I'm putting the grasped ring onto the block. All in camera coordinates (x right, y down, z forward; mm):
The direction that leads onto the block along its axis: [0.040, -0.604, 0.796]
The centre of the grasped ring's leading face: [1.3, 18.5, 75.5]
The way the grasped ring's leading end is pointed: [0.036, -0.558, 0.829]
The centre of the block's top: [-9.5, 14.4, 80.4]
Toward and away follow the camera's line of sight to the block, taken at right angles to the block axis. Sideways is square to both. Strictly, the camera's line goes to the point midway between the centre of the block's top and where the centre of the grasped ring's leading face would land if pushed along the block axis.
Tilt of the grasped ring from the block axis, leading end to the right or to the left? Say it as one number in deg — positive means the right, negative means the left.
0
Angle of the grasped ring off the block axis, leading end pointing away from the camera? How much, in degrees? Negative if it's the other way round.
+3
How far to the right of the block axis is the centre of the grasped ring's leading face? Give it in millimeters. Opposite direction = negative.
+11.0
